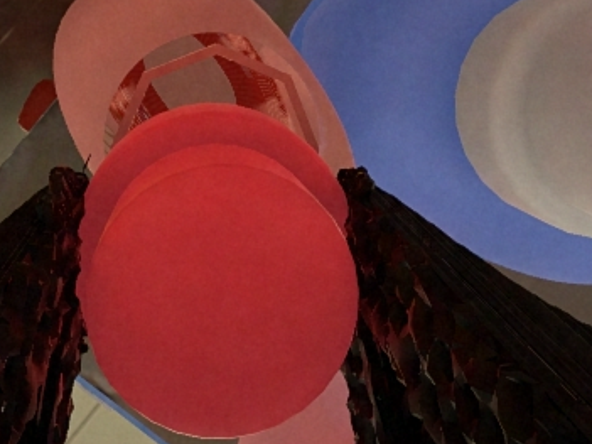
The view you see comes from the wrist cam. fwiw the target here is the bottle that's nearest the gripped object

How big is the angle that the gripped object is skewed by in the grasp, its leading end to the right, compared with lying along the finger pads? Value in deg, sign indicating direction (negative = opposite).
0
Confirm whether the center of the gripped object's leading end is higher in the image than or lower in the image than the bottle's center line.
lower
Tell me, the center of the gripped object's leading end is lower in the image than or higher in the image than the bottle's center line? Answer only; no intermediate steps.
lower
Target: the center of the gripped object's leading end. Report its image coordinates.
(211, 233)
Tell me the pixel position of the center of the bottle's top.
(215, 148)
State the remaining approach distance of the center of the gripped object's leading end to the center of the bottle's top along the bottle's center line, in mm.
Hard to tell when looking along the axis: probably 0 to 9 mm. A side view would settle it.
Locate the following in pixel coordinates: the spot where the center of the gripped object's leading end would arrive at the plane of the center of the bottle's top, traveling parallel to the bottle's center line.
(209, 223)
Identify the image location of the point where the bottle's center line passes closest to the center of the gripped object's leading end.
(217, 153)
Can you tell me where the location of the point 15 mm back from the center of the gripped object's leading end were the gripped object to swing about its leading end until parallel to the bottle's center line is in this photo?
(218, 268)
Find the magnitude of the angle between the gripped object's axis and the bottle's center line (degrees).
1
